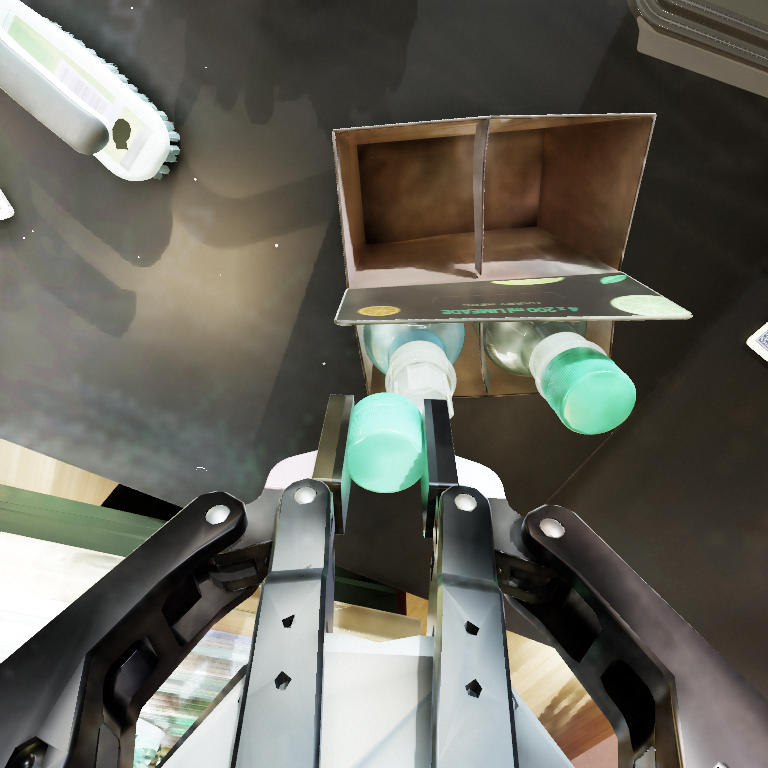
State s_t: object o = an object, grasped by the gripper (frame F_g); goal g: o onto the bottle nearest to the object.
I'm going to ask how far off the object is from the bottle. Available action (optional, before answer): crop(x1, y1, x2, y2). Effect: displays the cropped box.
crop(270, 300, 510, 540)
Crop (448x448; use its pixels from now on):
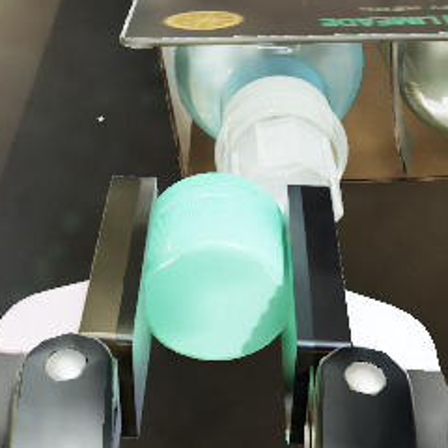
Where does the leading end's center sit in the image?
(216, 230)
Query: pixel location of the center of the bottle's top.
(288, 203)
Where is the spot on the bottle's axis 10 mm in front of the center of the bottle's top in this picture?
(293, 234)
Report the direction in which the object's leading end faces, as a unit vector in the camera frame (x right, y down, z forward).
[0.01, -0.52, 0.86]
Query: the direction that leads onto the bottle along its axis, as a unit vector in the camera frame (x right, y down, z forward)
[0.01, -0.46, 0.89]
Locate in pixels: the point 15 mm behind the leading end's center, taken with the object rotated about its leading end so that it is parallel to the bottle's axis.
(215, 281)
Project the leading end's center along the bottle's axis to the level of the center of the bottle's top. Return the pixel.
(216, 217)
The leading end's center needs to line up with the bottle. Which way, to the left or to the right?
Right
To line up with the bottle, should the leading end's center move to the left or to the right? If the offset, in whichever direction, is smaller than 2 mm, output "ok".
Right
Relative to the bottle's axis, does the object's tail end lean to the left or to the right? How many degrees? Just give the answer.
Left, 1 deg
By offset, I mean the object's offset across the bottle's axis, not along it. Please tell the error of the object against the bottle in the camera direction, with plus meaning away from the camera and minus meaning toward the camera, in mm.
+1.9 mm
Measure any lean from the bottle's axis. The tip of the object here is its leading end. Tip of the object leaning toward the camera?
Yes
